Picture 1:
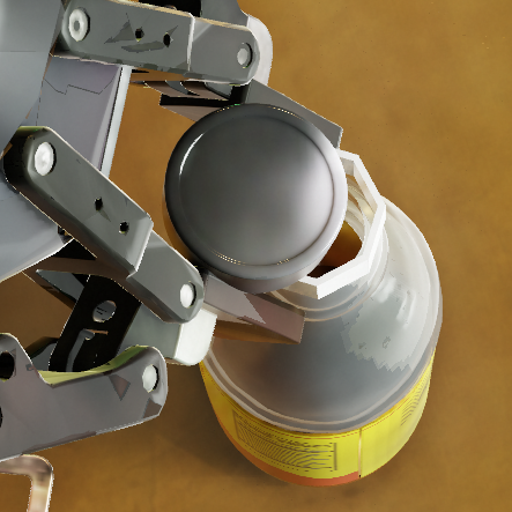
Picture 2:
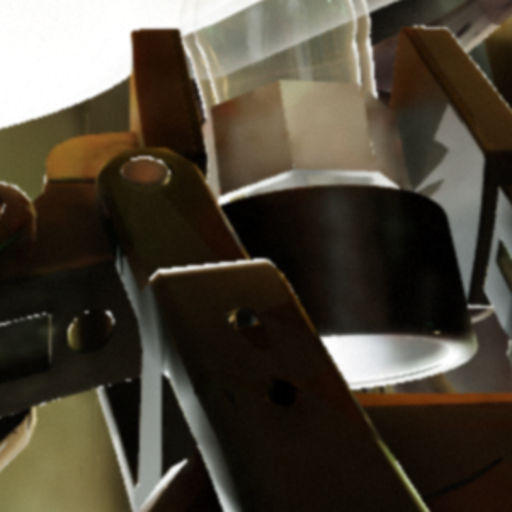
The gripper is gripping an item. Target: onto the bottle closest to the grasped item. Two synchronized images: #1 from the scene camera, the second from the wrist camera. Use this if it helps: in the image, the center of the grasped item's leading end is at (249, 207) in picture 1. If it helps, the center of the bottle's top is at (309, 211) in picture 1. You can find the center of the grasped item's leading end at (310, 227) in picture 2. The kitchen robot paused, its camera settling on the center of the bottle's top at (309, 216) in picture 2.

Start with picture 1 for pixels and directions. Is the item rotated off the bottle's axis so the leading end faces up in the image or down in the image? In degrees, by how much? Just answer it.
Up, 1°
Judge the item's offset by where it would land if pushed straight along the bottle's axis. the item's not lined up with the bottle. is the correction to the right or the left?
to the right
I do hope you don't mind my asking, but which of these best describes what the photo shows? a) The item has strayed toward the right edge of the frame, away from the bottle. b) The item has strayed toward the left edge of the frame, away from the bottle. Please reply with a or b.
b
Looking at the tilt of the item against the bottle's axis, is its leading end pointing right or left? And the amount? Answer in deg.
Left, 7°
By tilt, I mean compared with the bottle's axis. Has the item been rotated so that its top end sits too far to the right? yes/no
yes
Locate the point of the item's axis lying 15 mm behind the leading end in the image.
(256, 192)
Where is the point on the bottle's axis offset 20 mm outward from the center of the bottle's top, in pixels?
(307, 189)
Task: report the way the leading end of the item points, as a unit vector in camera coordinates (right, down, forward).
[-0.07, 0.17, 0.98]
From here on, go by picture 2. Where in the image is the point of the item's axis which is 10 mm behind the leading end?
(321, 306)
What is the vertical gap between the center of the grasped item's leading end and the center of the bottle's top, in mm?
6.7 mm
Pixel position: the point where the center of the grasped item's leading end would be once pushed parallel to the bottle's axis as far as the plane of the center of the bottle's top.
(302, 179)
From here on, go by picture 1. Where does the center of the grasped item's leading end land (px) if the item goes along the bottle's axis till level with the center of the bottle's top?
(250, 214)
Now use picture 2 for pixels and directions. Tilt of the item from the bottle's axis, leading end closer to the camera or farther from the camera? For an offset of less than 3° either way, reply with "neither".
Closer
